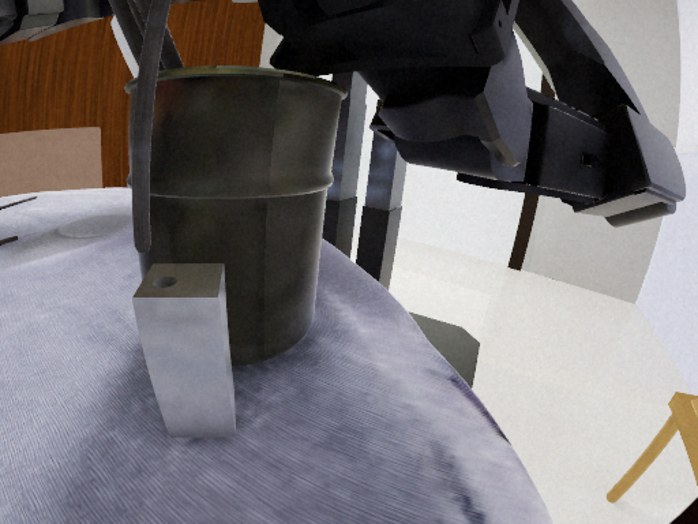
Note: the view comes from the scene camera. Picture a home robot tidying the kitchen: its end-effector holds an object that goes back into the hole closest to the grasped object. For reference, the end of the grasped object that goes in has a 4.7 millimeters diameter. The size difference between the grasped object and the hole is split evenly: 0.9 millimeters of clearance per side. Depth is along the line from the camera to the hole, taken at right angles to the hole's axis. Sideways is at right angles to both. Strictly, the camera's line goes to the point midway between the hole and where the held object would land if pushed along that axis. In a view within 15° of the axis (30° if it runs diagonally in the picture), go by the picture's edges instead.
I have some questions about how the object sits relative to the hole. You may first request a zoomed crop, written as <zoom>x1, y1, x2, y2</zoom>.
<zoom>70, 170, 250, 350</zoom>
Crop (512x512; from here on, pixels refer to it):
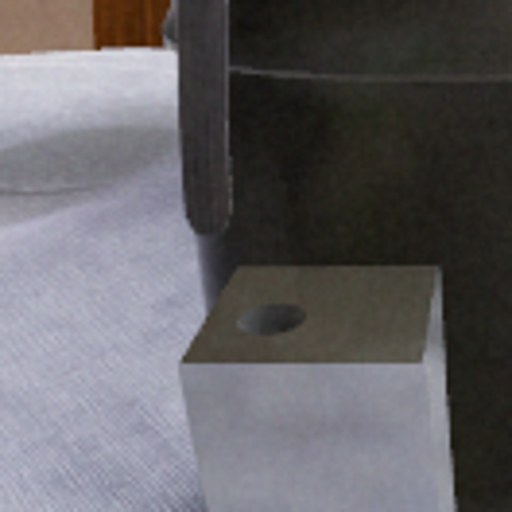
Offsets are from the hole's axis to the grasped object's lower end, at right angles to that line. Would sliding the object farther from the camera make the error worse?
Yes
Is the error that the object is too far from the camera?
Yes
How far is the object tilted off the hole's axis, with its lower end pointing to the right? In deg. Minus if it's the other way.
-1.5
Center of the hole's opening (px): x=272, y=318
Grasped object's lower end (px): x=209, y=230
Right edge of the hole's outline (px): x=306, y=314
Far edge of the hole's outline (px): x=269, y=304
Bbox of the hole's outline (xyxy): [237, 303, 306, 334]
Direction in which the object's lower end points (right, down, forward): [-0.12, 0.94, 0.32]
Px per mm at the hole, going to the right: 10.8
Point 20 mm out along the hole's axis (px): x=254, y=92
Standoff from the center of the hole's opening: 7.3 mm
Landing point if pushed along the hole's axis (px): x=218, y=306
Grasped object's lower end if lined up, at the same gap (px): x=263, y=240
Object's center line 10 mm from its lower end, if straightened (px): x=200, y=118
